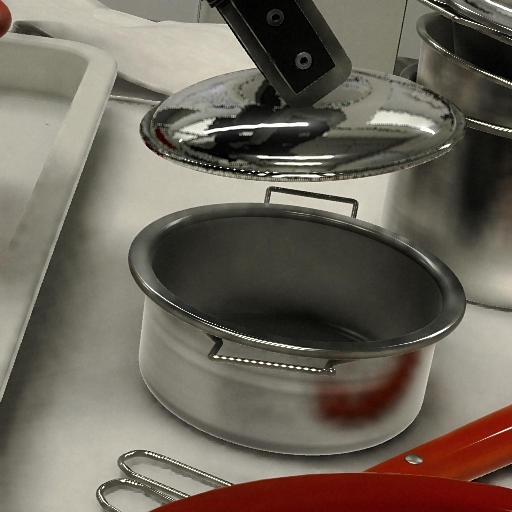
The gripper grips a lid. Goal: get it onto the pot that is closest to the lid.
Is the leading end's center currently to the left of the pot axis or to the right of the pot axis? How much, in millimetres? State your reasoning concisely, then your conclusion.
Leading end at (302, 126), pot at (298, 267)
Gap along the axis ≈ 38.5 mm
Pushed straight on, it lands at (283, 245)
Its miss has a component of 18.5 px to the left
Scale that way ≈ 3.34 px/mm
Offset = 18.5 / 3.34 = 5.5 mm
Answer: 5.5 mm left
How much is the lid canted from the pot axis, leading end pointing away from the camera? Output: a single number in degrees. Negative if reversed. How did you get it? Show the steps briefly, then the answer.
If it were straight, the lid would be seen about 72° from end-on
It's seen about 71° from end-on
Its tail end leans 72 - 71 = 1° nearer to the camera, so its leading end points further from the camera
Answer: 1
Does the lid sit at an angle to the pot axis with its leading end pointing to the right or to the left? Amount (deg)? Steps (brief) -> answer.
Leading end at (302, 126)
10 mm back along its center line: (302, 93)
If it were straight, that would be at (307, 93)
The difference has a component of 5.5 px to the left
At about 3.46 px/mm, that's 5.5 / 3.46 = 1.6 mm
Its tail end leans asin(1.6 / 10) = 9° that way, so its leading end points to the right
Answer: 9 degrees right
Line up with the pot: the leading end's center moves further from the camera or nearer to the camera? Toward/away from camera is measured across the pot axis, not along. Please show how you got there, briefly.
Leading end at (302, 126), pot at (298, 267)
Gap along the axis ≈ 38.5 mm
Pushed straight on, it lands at (283, 245)
Its miss has a component of 19.0 px further from the camera
Scale that way ≈ 1.35 px/mm
Offset = 19.0 / 1.35 = 14.1 mm
Answer: Nearer
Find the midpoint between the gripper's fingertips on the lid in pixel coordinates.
(313, 75)
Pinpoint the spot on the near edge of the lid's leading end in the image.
(292, 185)
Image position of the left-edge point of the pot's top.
(130, 240)
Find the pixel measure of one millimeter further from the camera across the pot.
1.4
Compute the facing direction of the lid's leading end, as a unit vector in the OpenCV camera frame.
[0.03, 0.91, 0.41]
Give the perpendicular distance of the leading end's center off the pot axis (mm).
15.1
